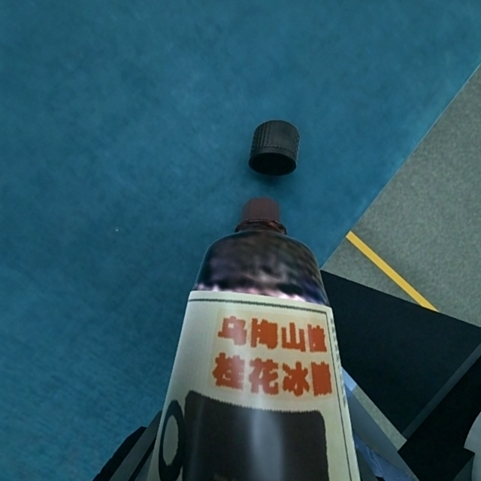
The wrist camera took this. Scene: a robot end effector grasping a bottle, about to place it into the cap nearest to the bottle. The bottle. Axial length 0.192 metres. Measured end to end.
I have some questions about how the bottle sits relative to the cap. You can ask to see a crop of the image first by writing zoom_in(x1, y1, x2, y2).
zoom_in(160, 70, 420, 330)
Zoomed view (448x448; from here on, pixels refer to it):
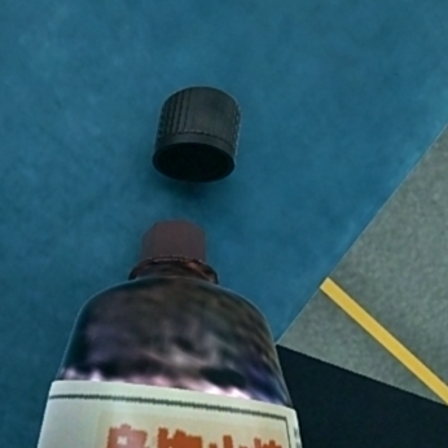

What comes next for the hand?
Tilt the bottle's tail end 5 degrees to the left and 27 degrees away from the viewer, pivoting on its leading end. Move the bottle 2 mm to the right and 2 mm toward the viewer. Then slide it straight in.
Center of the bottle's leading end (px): (174, 241)
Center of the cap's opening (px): (192, 165)
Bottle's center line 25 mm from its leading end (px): (172, 299)

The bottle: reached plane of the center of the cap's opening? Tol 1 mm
No
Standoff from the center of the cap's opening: 29 mm
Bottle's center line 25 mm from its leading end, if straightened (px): (164, 305)
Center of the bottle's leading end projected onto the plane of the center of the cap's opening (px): (185, 167)
